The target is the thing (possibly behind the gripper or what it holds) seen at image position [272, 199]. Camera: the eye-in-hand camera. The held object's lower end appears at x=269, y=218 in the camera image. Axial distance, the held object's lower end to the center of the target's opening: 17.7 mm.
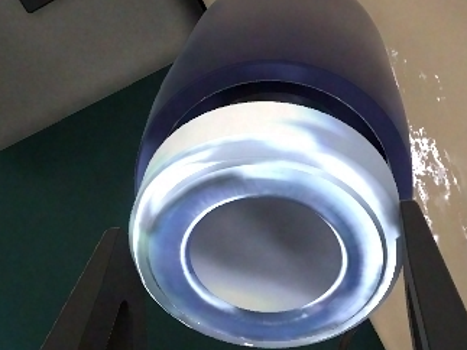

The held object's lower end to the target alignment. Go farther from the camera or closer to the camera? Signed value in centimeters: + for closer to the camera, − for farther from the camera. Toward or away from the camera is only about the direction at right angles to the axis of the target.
-0.39

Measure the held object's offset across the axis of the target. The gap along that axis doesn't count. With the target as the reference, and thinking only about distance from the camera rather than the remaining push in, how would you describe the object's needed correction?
Further from the camera

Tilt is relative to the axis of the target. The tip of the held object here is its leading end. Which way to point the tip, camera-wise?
Away from the camera.

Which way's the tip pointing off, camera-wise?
Toward the camera.
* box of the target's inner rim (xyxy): [152, 80, 393, 297]
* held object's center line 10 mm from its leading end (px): x=266, y=245
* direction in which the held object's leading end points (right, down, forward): [0.04, -0.64, 0.77]
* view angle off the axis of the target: 27°
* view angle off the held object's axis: 38°
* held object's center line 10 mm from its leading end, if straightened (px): x=266, y=239
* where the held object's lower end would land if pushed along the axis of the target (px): x=273, y=185
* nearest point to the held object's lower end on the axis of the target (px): x=269, y=232
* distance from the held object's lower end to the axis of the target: 0.39 cm
